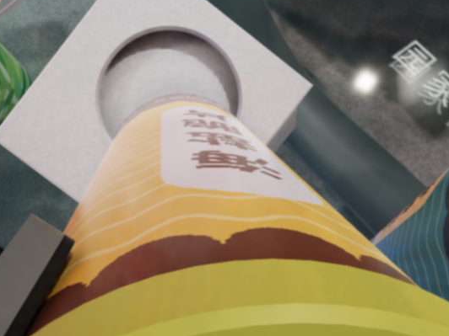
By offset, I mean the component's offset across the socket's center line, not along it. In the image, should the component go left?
Yes
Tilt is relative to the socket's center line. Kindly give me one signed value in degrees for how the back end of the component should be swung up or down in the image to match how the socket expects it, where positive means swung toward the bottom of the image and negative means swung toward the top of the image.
-7°
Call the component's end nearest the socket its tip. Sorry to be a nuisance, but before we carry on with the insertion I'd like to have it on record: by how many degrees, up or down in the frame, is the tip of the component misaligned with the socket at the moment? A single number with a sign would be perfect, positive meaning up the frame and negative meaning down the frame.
+7°
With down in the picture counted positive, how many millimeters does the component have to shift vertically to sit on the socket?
-30.8 mm
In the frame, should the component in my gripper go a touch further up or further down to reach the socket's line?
up
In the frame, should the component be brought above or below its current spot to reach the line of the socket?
Above
